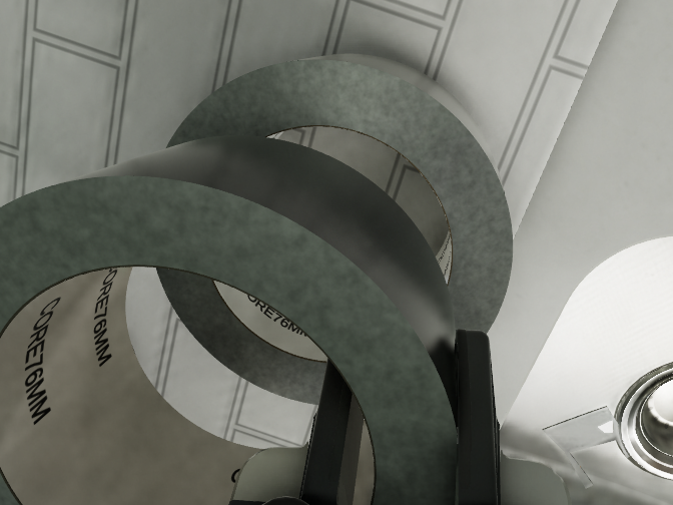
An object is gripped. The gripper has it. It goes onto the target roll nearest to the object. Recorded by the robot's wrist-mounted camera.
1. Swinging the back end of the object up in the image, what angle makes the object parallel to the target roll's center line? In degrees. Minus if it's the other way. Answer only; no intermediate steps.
-1.9
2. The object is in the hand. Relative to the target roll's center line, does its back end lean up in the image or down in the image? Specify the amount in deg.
up, 1.9 degrees
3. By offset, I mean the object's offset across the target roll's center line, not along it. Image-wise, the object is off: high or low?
Low
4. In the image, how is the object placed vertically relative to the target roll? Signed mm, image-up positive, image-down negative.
-14.7 mm
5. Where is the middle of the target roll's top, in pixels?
(324, 253)
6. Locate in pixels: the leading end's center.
(259, 333)
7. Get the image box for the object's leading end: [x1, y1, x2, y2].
[72, 134, 455, 491]
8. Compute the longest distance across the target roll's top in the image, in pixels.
372 px
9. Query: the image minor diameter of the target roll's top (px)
338 px
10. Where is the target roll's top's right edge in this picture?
(513, 261)
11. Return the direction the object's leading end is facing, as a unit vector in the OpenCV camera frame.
[0.11, -0.31, 0.94]
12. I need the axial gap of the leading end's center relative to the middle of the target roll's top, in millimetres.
24.7 mm
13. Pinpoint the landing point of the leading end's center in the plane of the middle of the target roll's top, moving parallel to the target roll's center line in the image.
(285, 294)
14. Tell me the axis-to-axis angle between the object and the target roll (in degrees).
1.9 degrees
